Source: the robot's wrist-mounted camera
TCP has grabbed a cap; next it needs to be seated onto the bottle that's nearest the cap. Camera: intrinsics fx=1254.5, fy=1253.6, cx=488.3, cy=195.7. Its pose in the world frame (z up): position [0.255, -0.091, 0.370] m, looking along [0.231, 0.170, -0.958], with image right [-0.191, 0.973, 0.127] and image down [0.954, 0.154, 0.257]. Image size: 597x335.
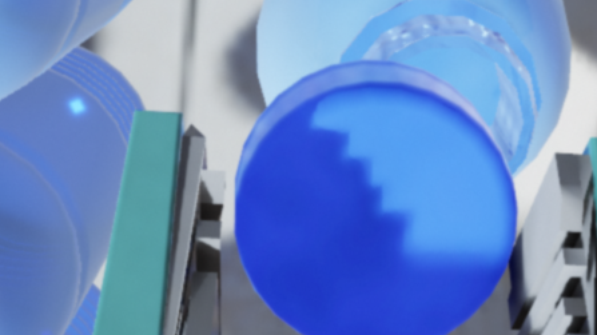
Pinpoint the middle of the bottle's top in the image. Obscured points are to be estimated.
(447, 122)
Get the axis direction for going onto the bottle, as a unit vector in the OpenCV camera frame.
[-0.13, -0.26, 0.96]
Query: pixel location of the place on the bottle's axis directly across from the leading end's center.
(479, 188)
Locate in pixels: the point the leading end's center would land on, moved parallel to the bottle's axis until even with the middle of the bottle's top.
(361, 124)
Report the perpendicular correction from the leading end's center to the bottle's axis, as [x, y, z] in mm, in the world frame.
[-2.3, 11.6, 0.0]
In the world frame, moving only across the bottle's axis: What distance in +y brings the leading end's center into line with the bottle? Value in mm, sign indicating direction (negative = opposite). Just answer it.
12
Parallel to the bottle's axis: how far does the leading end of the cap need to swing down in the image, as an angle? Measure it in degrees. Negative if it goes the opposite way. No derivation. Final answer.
-1
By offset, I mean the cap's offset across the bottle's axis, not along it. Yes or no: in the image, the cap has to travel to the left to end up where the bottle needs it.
No
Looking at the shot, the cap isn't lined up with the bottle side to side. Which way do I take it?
Right
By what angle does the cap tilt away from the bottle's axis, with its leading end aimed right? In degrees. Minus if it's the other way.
-1
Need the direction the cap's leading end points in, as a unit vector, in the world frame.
[0.02, -0.02, -1.00]
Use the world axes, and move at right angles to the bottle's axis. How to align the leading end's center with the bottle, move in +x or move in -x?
-x
